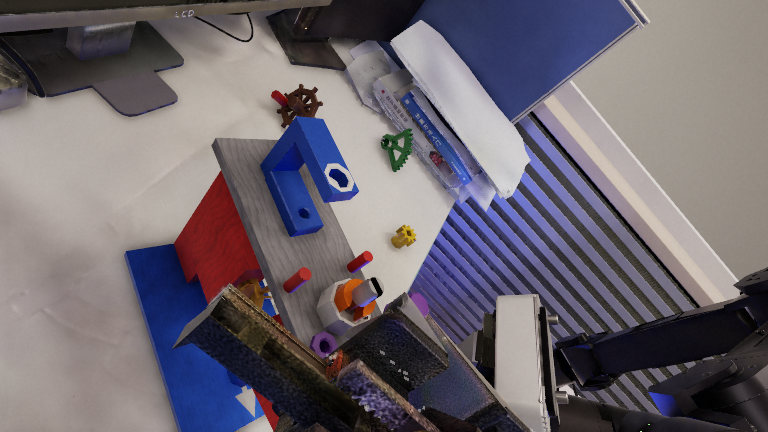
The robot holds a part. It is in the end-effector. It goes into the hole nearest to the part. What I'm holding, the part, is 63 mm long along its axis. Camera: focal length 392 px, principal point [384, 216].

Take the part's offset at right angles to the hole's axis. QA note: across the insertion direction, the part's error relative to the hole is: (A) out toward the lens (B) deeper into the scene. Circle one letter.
B
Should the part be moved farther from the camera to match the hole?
No
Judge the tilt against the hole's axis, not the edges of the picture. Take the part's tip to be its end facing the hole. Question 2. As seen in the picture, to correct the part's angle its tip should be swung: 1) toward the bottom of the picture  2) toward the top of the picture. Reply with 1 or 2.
1
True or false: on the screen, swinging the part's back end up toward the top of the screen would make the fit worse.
False
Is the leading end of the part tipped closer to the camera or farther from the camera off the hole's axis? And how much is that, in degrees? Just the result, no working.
0.8° closer
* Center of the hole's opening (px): [325, 345]
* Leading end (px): [347, 335]
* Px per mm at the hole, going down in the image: 1.6
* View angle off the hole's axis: 35.3°
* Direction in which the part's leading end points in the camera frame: [-0.66, 0.43, 0.62]
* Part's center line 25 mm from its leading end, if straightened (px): [371, 322]
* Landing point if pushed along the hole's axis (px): [328, 345]
